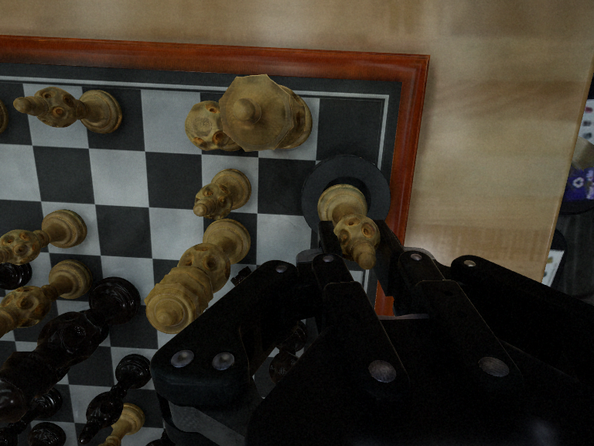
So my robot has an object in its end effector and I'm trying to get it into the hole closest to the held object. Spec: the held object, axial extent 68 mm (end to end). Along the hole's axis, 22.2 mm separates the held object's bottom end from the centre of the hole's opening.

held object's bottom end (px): (341, 206)
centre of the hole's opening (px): (345, 201)
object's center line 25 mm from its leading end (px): (348, 223)
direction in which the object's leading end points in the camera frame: [-0.04, -0.38, 0.92]
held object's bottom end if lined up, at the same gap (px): (349, 208)
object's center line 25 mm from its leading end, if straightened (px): (345, 216)
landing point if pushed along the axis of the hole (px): (337, 199)
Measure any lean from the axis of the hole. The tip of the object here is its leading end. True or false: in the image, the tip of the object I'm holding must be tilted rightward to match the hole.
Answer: True
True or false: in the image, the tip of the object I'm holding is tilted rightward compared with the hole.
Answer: False
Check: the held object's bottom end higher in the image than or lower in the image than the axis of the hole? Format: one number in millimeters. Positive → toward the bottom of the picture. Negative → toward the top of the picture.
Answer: -1.3
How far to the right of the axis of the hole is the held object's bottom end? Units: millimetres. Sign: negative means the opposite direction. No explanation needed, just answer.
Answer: -5.2
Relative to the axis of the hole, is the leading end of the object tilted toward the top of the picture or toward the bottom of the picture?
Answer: up
